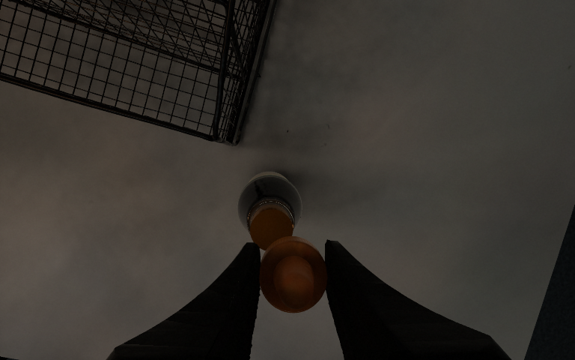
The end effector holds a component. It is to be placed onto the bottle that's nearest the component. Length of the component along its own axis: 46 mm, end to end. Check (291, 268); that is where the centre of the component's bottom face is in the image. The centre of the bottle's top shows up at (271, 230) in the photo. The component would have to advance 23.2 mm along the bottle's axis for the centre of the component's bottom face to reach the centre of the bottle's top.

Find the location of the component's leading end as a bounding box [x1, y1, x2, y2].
[260, 236, 323, 301]

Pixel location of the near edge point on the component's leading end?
(286, 236)

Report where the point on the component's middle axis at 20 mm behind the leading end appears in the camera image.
(293, 276)

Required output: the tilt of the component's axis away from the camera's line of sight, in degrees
10°

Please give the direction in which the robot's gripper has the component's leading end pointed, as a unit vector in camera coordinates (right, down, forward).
[-0.02, 0.16, 0.99]

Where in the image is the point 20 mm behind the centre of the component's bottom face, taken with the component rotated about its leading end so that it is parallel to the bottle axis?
(296, 288)

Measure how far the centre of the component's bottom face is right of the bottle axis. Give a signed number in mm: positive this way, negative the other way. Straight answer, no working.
7

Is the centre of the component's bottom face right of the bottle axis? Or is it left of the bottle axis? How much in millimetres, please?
right, 7 mm

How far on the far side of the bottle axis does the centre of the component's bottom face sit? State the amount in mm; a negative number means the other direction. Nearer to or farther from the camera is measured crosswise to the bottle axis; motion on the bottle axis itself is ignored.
14

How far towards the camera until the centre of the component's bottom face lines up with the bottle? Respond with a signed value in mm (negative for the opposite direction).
14

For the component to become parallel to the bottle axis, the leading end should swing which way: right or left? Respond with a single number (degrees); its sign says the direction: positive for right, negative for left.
-1

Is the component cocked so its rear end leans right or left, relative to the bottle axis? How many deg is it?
left, 1°

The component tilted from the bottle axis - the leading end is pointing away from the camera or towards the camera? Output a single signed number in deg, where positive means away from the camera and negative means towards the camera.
14

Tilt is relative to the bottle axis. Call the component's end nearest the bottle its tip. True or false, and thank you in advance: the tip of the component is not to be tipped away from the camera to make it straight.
True
